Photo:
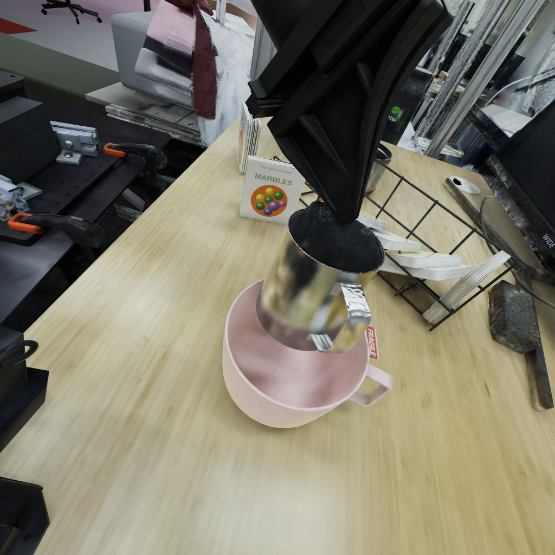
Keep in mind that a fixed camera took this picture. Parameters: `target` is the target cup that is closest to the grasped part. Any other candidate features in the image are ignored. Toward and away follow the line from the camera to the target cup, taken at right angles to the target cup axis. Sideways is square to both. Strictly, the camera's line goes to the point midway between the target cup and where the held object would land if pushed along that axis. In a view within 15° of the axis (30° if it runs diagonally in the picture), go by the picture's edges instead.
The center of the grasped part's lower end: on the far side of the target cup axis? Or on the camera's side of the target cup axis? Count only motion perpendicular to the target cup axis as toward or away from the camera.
Far side

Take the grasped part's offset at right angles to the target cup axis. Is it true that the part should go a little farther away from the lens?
No

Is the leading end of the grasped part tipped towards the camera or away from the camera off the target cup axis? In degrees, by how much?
Towards, 3 deg

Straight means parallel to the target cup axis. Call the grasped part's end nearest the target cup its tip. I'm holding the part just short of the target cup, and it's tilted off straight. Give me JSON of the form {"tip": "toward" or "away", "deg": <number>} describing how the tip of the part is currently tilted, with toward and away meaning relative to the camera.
{"tip": "toward", "deg": 3}
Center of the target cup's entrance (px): [299, 331]
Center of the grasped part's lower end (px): [298, 312]
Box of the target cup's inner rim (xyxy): [228, 276, 367, 407]
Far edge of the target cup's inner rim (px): [323, 286]
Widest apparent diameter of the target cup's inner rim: 147 px
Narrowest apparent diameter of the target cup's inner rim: 122 px
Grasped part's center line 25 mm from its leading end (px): [307, 294]
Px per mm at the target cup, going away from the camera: 1.0
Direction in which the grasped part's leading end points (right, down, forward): [-0.25, 0.68, 0.69]
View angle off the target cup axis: 35 deg
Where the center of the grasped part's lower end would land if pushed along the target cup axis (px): [296, 316]
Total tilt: 3 deg
